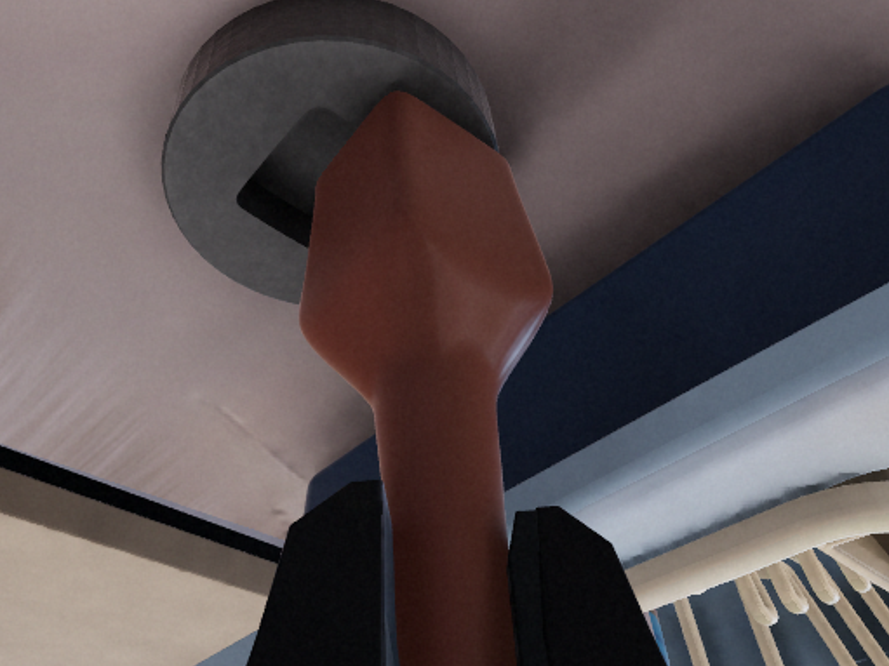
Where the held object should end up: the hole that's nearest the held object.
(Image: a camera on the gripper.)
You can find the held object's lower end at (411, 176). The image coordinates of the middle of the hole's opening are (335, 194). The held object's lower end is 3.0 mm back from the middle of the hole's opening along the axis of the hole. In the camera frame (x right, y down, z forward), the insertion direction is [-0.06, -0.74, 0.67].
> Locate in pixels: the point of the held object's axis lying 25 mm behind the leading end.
(419, 255)
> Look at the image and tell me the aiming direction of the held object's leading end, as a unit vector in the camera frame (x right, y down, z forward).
[-0.06, -0.72, 0.69]
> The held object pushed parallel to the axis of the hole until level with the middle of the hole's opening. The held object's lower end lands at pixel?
(410, 167)
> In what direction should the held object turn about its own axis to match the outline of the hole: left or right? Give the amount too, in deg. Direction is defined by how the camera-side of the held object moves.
4° right
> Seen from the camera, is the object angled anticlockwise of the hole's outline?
Yes
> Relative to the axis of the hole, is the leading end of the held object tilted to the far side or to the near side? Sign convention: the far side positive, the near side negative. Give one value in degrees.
+1
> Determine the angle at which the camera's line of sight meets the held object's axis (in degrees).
36
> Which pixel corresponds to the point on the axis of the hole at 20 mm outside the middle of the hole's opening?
(334, 256)
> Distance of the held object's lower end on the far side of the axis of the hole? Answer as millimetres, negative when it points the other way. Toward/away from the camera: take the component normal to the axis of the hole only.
-6.7
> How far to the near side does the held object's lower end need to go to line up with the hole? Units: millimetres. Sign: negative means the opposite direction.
-6.7
